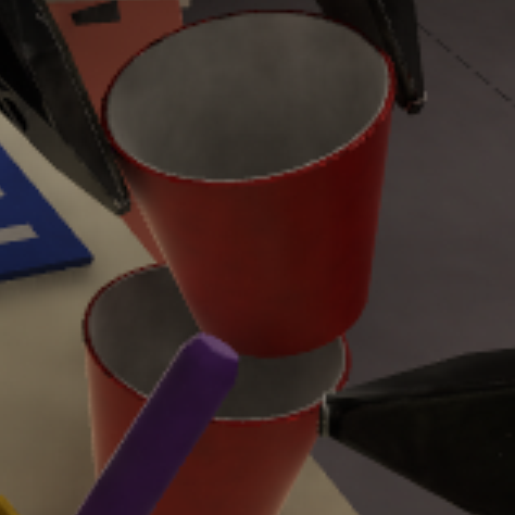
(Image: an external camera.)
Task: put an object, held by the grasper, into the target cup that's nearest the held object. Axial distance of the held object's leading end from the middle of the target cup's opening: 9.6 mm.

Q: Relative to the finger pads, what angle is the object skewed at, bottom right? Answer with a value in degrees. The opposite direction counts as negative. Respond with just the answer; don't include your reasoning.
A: -1.0

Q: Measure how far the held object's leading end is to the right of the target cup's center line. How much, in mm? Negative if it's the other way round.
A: +10.5

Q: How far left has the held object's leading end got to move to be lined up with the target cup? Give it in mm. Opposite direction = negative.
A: +10.5

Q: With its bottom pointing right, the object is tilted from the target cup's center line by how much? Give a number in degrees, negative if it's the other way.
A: +16.0

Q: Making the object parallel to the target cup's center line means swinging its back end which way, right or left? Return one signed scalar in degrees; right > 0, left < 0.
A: +16.0

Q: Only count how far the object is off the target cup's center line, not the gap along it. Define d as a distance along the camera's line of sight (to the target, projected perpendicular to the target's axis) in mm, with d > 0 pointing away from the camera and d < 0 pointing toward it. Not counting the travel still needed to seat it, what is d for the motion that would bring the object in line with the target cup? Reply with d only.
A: -4.5

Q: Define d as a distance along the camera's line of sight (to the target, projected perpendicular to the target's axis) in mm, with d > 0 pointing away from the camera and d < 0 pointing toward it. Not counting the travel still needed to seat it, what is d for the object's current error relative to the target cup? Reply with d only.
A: 4.5

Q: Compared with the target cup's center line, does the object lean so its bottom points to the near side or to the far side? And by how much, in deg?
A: far side, 9.5 degrees

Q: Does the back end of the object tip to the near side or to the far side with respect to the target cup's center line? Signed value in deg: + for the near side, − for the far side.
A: +9.5

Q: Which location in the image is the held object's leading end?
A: (280, 296)

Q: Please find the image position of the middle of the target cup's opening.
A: (217, 337)

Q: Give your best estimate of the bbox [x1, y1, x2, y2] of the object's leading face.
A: [191, 237, 369, 359]

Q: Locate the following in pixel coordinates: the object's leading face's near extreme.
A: (272, 359)

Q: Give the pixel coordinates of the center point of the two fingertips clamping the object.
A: (272, 157)

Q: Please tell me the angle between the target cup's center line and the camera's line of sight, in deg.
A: 54.5 degrees

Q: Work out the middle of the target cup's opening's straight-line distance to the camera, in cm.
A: 37.0 cm

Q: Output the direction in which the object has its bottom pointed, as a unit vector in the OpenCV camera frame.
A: [0.13, 0.77, 0.63]

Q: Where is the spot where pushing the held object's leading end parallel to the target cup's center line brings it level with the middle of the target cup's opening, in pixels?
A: (271, 335)

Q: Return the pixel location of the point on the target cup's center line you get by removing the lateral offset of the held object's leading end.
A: (225, 298)

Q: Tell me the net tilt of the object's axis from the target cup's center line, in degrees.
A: 18.5 degrees
